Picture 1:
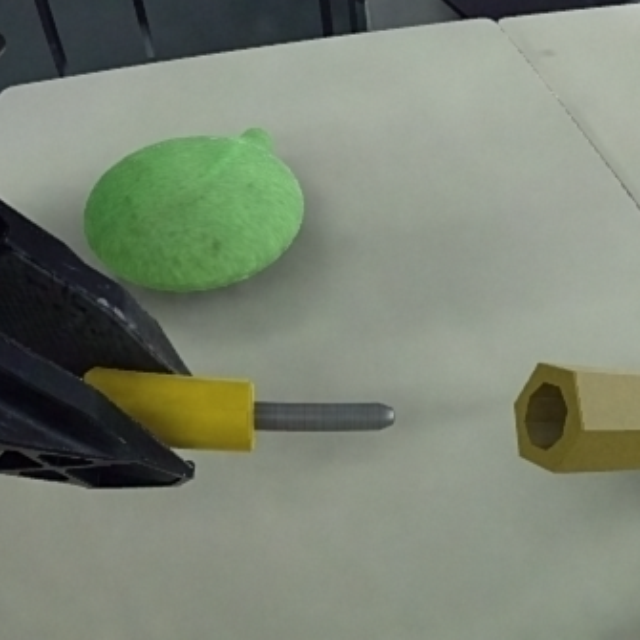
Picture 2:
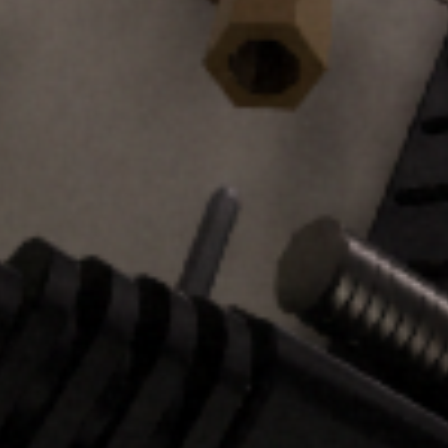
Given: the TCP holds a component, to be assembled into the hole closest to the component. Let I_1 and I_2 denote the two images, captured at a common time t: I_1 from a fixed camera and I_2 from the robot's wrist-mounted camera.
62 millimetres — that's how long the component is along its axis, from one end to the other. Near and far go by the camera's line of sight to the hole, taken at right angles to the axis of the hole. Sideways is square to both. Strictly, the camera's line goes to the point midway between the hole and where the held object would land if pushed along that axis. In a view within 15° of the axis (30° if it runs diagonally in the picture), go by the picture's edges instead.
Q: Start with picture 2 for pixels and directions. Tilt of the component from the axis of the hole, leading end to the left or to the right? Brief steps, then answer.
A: Leading end at (229, 191)
20 mm back along its center line: (195, 283)
If it were straight, that would be at (213, 273)
The difference has a component of 16.3 px to the left
At about 5.78 px/mm, that's 16.3 / 5.78 = 2.8 mm
Its rear end leans asin(2.8 / 20) = 8° that way, so its leading end points to the right
=> Right
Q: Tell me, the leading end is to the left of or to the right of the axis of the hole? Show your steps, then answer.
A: Leading end at (229, 191), hole at (263, 67)
Gap along the axis ≈ 34.9 mm
Pushed straight in, it lands at (250, 79)
Its miss has a component of 11.3 px to the left
Scale that way ≈ 4.6 px/mm
Offset = 11.3 / 4.6 = 2.5 mm
=> Left
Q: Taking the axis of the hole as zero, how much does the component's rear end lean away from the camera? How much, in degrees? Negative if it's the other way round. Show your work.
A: If it were straight, the component would be seen about 46° from end-on
It's seen about 59° from end-on
Its rear end leans 59 - 46 = 13° further from the camera, so its leading end points nearer to the camera
=> 13
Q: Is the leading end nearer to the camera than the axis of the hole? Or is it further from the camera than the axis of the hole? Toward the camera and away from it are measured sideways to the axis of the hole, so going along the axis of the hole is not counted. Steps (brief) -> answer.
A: Picture 2: leading end at (229, 191), hole at (263, 67)
Picture 1: leading end at (393, 416), hole at (545, 416)
Let g be the gap along the axis, d the offset away from picture 2's camera, and s the offset to the right in picture 2
s ≈ -2.5 mm
In picture 2 it looks 24.2 mm out along the axis: 0.61 g + 0.79 d + 0.01 s = 24.2
In picture 1 it looks 2.7 mm across the axis (down is positive): 0.93 d + 0.36 s = 2.7
Solving: g = 34.7 mm, d = 3.9 mm
=> Further
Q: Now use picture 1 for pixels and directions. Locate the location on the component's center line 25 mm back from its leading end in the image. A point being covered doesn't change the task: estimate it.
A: (268, 416)
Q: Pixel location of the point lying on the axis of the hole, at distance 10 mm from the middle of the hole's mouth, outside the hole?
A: (507, 414)
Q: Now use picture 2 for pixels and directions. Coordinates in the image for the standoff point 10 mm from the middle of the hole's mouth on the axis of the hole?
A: (258, 96)
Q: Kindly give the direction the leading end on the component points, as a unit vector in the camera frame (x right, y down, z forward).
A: [0.36, -0.71, 0.60]
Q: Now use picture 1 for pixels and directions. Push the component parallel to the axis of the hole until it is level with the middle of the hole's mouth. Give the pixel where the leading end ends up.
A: (534, 426)
